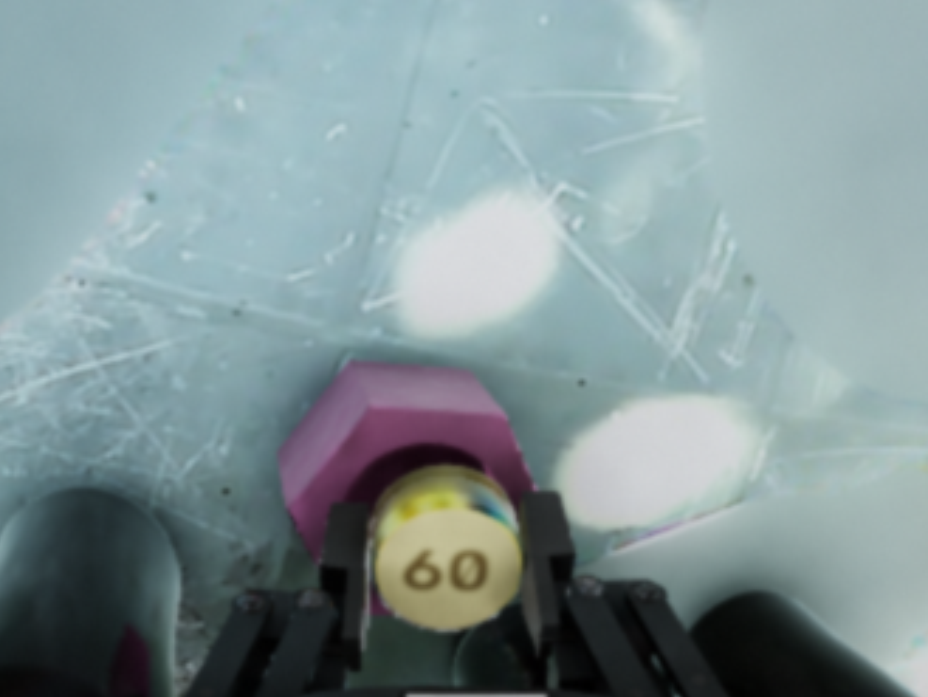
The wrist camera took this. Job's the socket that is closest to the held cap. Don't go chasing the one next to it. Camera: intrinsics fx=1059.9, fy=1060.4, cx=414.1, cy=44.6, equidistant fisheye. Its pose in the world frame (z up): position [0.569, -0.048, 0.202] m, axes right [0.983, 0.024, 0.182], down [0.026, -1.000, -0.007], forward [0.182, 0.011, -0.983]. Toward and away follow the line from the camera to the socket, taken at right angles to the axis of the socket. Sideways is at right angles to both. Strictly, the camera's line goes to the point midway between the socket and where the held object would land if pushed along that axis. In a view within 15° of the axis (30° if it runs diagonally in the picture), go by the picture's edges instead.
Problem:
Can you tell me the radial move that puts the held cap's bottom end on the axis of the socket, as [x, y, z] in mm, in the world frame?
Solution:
[-3.1, -0.2, 0.0]
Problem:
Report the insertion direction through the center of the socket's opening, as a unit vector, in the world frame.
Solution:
[0.00, 0.00, -1.00]
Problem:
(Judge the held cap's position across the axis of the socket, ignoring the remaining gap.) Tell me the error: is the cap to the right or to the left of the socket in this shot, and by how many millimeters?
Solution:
To the right, 3 millimeters
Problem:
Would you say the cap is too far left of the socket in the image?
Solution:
No
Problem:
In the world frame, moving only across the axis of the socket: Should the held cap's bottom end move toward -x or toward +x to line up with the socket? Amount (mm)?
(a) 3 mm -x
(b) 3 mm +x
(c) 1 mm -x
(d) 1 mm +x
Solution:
a
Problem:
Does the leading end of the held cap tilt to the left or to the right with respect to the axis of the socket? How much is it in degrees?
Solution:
10° right
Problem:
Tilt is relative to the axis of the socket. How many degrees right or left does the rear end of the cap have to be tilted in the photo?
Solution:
10° right.
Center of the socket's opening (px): (422, 518)
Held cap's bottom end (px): (443, 528)
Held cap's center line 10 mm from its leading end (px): (445, 552)
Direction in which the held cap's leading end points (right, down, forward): [-0.01, -0.01, 1.00]
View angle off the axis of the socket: 27°
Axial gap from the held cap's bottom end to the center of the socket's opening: 6 mm
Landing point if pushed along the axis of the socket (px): (437, 517)
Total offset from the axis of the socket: 3 mm
